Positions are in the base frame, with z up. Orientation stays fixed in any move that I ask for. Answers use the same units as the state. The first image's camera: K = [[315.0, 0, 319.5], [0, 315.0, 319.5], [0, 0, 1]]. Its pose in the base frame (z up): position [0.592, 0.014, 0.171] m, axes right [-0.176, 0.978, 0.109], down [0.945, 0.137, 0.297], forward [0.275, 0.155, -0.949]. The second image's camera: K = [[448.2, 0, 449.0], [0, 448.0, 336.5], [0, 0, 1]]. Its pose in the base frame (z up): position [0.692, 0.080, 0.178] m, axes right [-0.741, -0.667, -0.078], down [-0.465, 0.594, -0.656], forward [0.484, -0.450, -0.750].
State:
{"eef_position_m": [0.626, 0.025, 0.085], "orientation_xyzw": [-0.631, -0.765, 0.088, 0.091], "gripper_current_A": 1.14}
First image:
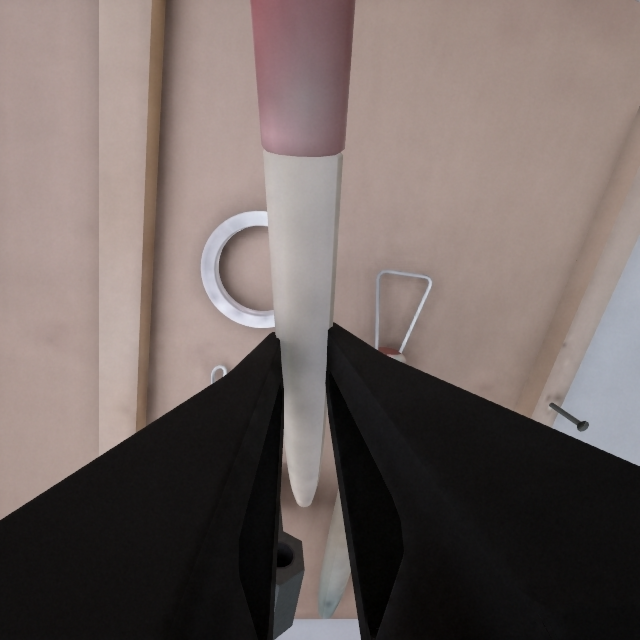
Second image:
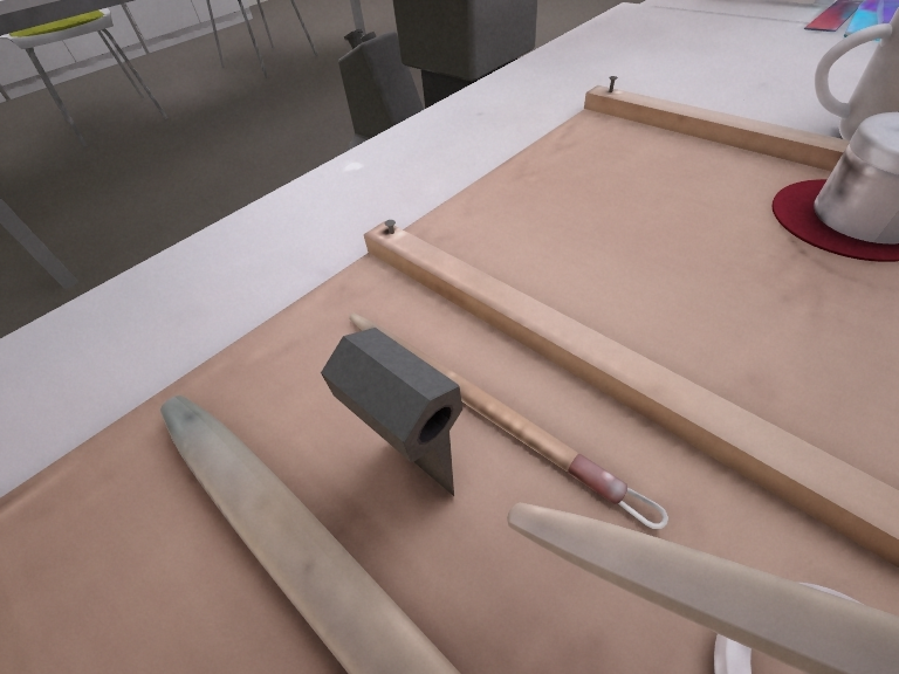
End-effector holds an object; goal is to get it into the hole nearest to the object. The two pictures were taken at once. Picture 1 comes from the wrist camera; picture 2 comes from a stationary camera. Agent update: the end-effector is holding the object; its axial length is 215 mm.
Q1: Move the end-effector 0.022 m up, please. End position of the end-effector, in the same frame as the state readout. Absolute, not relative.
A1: [0.626, 0.025, 0.107]
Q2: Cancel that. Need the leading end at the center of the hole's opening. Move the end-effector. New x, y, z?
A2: [0.661, 0.018, 0.084]
